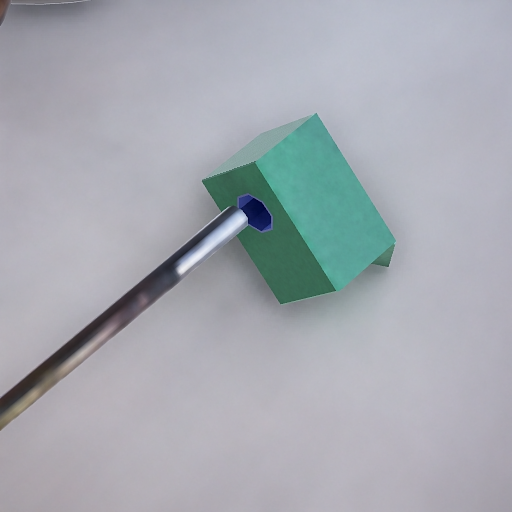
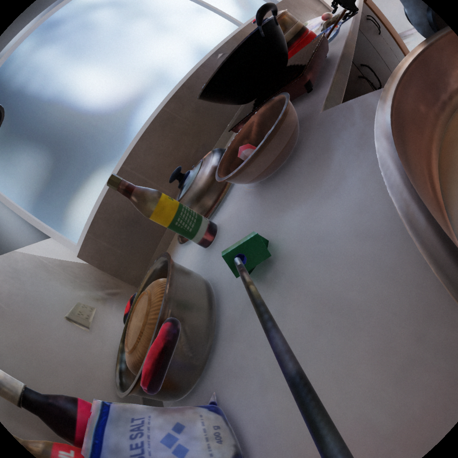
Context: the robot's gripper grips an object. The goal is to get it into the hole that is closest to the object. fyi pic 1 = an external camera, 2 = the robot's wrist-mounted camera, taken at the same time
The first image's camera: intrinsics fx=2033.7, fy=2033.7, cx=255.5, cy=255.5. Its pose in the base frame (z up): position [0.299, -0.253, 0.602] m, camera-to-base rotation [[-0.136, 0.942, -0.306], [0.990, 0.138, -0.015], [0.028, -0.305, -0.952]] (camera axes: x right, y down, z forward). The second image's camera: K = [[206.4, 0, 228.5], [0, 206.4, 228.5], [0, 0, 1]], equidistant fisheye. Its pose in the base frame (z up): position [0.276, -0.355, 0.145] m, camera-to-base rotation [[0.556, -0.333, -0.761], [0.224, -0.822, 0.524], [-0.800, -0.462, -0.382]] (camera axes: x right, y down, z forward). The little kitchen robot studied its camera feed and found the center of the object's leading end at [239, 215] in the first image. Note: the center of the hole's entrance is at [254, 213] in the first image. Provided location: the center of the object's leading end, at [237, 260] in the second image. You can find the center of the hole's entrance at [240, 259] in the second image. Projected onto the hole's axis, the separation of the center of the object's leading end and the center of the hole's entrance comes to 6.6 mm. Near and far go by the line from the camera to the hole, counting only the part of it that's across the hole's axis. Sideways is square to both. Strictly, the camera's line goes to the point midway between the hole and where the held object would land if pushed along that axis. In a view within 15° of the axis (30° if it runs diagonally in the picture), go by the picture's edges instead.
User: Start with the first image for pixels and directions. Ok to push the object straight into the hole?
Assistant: Not yet. Swing the object's tail end 2 deg toward the camera, pivoting on its leading end. Move the object 2.5 mm down in the image and 3.0 mm away from the camera. Then push it straight in.
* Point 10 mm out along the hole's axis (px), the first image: [232, 231]
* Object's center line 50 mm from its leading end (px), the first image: [120, 313]
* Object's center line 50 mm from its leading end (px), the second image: [244, 274]
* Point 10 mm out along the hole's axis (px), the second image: [241, 261]
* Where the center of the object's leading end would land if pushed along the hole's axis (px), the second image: [237, 259]
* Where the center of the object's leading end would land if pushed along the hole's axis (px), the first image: [253, 203]
